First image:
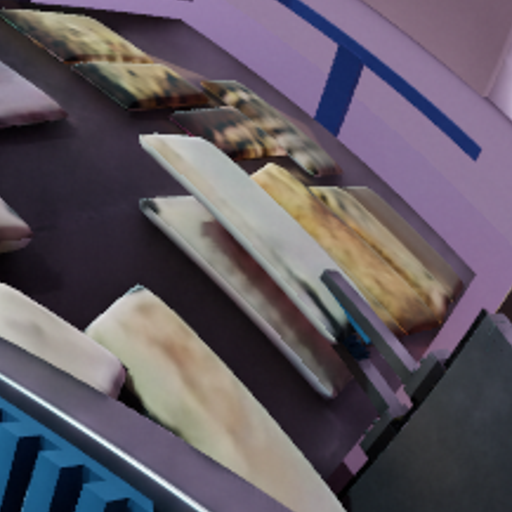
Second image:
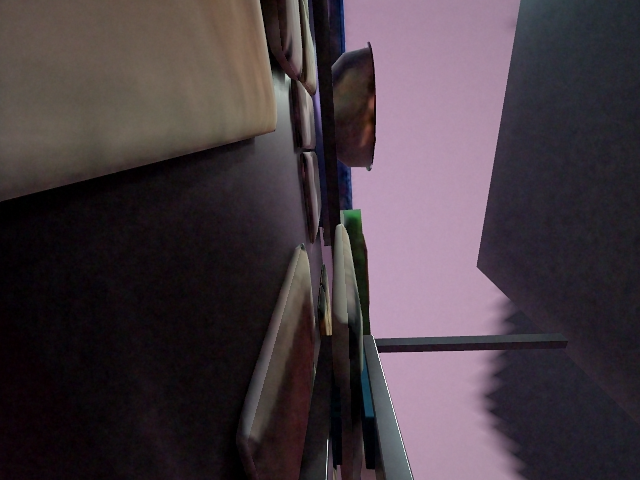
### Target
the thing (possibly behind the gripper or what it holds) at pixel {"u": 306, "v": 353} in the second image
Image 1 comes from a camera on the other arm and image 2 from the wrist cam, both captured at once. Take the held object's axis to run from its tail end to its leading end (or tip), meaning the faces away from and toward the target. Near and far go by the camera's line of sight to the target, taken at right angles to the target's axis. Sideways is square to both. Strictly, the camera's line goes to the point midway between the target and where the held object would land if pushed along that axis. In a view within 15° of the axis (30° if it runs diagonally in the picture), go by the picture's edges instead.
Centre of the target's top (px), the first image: [269, 273]
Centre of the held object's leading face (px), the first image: [259, 235]
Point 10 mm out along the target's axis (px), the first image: [276, 260]
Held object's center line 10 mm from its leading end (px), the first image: [266, 221]
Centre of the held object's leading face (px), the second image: [335, 309]
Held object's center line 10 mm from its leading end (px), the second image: [349, 308]
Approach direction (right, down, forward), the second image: [-0.99, 0.06, 0.08]
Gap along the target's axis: 2.28 cm
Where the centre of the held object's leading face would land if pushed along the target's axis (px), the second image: [303, 310]
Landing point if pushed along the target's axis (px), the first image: [241, 265]

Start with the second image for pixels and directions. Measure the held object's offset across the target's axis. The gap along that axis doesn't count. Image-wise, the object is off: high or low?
High

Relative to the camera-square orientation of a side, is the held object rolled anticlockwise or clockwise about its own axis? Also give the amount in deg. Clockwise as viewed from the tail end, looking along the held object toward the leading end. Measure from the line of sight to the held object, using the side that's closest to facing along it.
32° anticlockwise

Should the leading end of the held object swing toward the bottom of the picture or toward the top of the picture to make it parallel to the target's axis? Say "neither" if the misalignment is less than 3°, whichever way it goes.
neither

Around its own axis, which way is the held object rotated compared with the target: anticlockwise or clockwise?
Clockwise

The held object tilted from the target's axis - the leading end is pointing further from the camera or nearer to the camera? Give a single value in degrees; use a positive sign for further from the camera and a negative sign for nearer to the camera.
-1

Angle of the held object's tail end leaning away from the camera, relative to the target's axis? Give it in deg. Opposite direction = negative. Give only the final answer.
1

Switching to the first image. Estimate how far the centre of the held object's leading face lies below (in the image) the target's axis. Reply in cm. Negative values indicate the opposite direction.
-1.81
